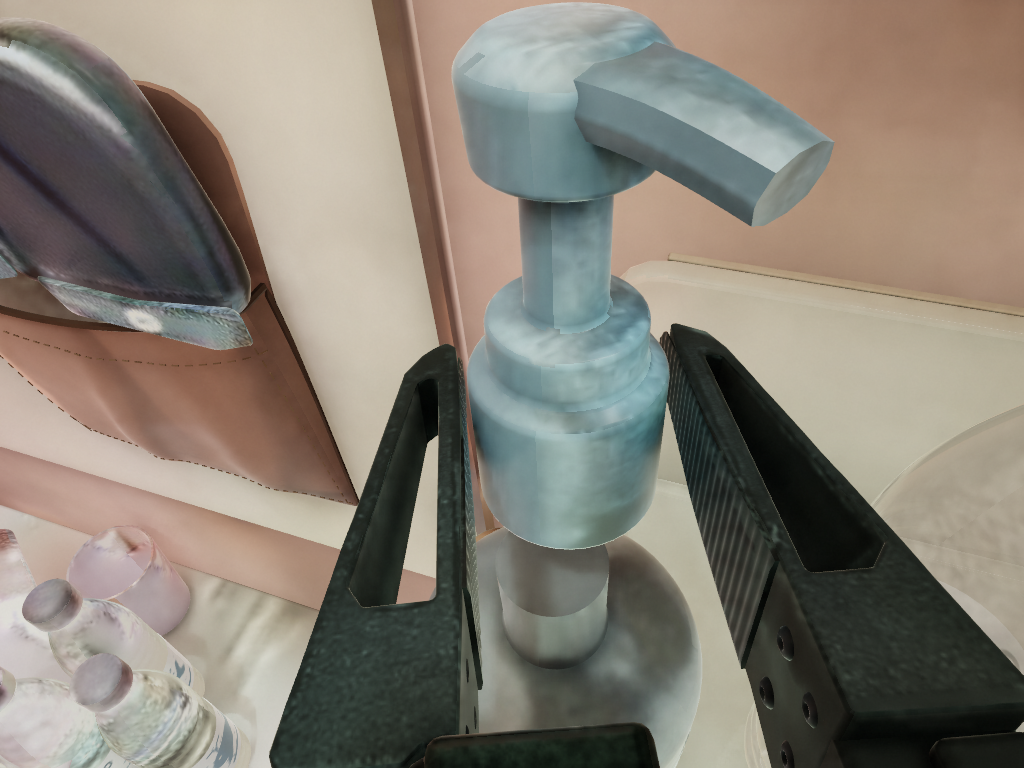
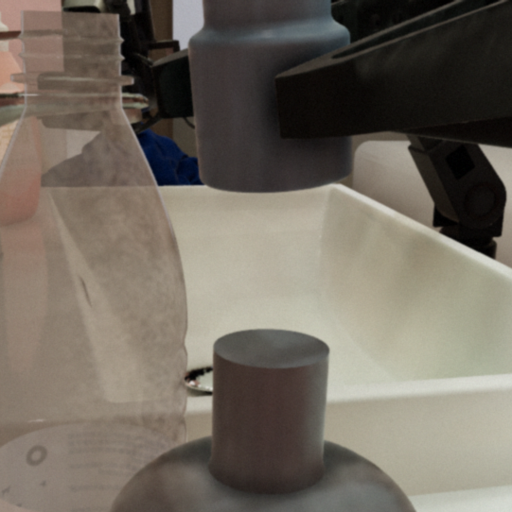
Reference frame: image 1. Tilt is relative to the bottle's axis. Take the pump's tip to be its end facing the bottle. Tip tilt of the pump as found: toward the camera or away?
As found, the tip is tilted 6° toward the camera.
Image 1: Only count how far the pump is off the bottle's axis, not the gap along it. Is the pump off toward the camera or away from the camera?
toward the camera
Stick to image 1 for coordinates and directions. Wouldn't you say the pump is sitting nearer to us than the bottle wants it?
Yes
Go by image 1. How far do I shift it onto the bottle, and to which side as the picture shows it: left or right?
3.4 mm to the left
